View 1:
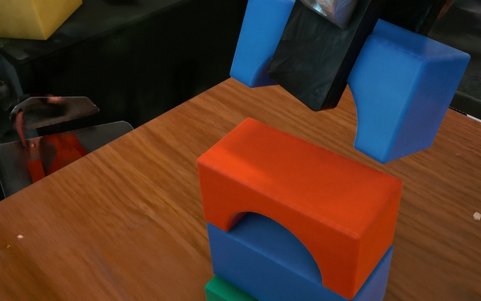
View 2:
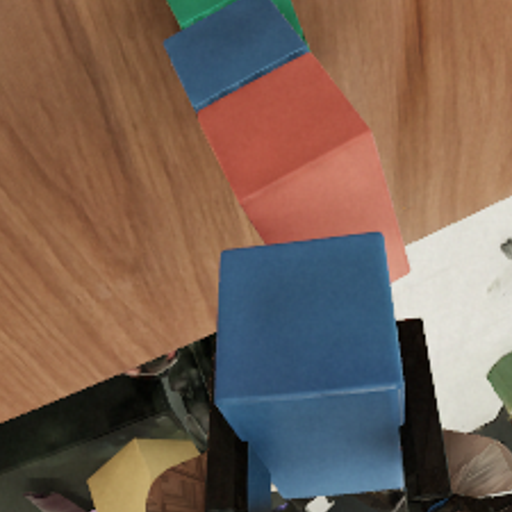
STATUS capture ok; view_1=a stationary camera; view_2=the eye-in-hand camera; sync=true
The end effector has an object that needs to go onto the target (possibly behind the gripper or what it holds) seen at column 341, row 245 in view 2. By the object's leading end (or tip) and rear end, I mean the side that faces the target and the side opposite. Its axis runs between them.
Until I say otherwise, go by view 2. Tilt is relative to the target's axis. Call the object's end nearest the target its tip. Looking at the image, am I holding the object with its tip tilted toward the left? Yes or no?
No
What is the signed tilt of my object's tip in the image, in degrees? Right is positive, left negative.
21°
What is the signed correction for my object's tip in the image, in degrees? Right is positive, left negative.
-21°
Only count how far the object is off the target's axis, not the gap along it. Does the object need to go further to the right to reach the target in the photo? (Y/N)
Y
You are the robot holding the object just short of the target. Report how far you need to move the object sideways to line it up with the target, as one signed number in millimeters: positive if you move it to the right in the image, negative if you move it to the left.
+12.2 mm
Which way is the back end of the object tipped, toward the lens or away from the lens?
Toward the lens
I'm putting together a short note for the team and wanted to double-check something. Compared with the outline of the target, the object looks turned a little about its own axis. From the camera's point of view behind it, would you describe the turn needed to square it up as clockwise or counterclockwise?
Counterclockwise
